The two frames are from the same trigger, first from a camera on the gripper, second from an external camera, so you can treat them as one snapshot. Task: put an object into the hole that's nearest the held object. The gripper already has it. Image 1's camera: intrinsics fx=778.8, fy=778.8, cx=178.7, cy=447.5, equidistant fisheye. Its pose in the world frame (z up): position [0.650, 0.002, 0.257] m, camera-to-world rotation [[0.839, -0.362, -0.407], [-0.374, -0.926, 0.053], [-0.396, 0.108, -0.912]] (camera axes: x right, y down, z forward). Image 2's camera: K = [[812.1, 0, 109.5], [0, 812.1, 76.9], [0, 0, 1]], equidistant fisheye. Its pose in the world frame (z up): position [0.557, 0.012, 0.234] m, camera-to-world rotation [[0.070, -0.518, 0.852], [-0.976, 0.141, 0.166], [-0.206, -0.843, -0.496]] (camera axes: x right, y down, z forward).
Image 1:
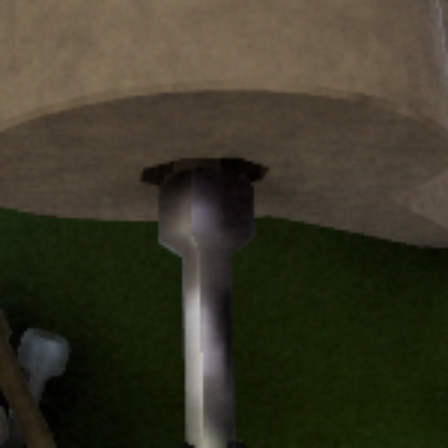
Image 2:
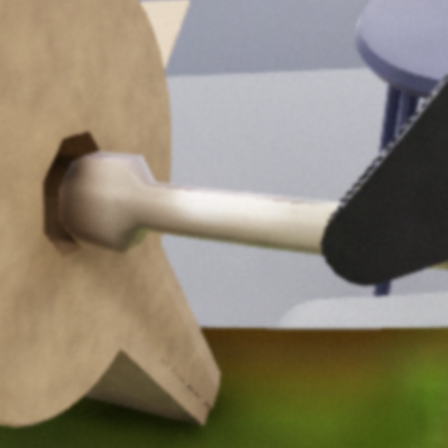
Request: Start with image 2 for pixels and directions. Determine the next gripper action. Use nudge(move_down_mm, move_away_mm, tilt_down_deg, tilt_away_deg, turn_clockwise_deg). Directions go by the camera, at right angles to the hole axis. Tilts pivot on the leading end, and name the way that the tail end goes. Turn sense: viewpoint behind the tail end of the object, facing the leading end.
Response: nudge(-0.2, -0.1, 0, 1, 0)
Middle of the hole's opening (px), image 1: [204, 174]
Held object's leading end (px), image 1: [204, 178]
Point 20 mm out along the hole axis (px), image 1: [211, 351]
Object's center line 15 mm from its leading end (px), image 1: [207, 309]
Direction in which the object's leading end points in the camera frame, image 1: [-0.02, -1.00, -0.09]
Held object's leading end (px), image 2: [79, 196]
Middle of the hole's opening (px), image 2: [76, 193]
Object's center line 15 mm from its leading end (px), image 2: [198, 212]
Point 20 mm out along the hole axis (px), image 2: [240, 216]
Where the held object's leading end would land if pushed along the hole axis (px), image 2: [76, 196]
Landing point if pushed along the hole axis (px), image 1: [204, 175]
